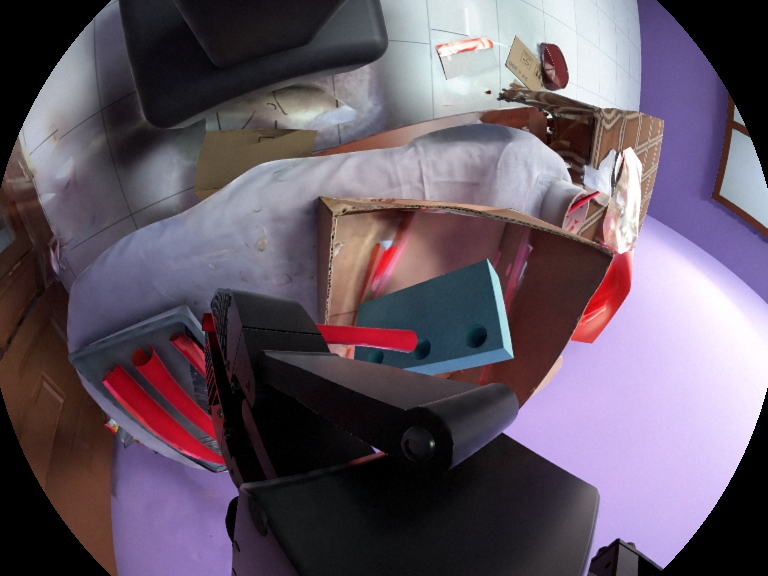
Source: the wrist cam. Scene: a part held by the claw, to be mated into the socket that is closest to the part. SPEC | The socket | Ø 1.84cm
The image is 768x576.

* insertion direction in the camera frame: [0.60, 0.43, 0.67]
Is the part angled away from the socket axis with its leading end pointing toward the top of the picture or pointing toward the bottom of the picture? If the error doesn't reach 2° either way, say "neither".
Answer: up
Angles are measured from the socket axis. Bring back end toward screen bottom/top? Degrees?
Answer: Toward screen top, 18°
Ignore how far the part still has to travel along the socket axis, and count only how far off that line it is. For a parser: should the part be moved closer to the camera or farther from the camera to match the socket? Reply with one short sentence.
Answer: It should be moved farther from the camera.
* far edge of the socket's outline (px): [412, 344]
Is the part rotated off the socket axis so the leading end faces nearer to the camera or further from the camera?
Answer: nearer
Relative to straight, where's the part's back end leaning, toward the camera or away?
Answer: It's leaning away from the camera.
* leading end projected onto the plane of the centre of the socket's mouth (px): [422, 348]
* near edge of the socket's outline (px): [429, 353]
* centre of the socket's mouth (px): [420, 348]
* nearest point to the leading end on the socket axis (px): [406, 341]
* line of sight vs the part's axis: 45°
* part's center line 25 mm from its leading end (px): [382, 339]
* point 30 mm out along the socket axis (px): [399, 337]
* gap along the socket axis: 20 mm
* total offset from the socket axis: 2 mm
